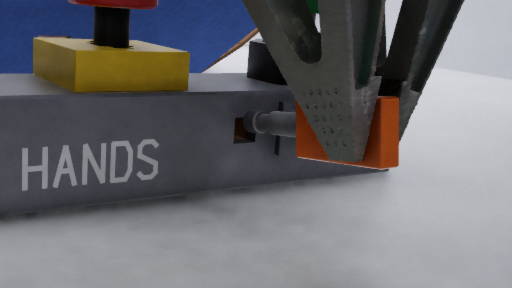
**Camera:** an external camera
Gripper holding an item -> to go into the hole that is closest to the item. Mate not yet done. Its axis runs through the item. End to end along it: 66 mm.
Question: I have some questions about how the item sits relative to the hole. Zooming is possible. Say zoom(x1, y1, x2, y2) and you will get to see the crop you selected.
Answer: zoom(230, 70, 330, 170)
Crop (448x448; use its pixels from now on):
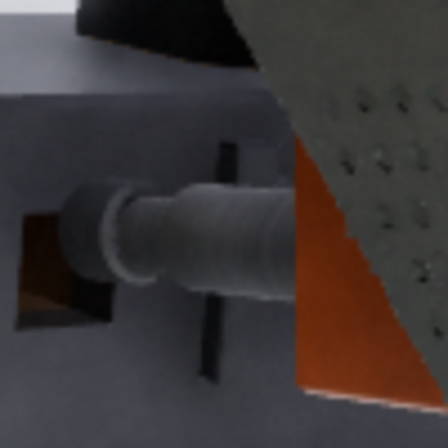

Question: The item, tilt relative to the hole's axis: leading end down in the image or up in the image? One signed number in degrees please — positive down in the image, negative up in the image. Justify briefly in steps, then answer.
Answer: Leading end at [95, 228]
30 mm back along its center line: [343, 250]
If it were straight, that would be at [335, 312]
The difference has a component of 61.3 px up in the image
At about 14.12 px/mm, that's 61.3 / 14.12 = 4.3 mm
Its back end leans asin(4.3 / 30) = 8° that way, so its leading end points down in the image
Final answer: 8

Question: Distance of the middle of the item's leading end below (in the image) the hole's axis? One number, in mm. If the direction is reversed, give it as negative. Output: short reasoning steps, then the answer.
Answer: Leading end at [95, 228], hole at [68, 269]
Gap along the axis ≈ 3.7 mm
Pushed straight in, it lands at [68, 219]
Its miss has a component of 47.5 px up in the image
Scale that way ≈ 12.58 px/mm
Offset = 47.5 / 12.58 = 3.8 mm
Final answer: -3.8

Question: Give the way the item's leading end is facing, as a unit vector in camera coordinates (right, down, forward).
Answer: [-0.59, -0.08, 0.80]

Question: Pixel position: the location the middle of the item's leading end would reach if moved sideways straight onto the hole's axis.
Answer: [94, 279]

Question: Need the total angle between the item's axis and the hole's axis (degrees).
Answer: 9
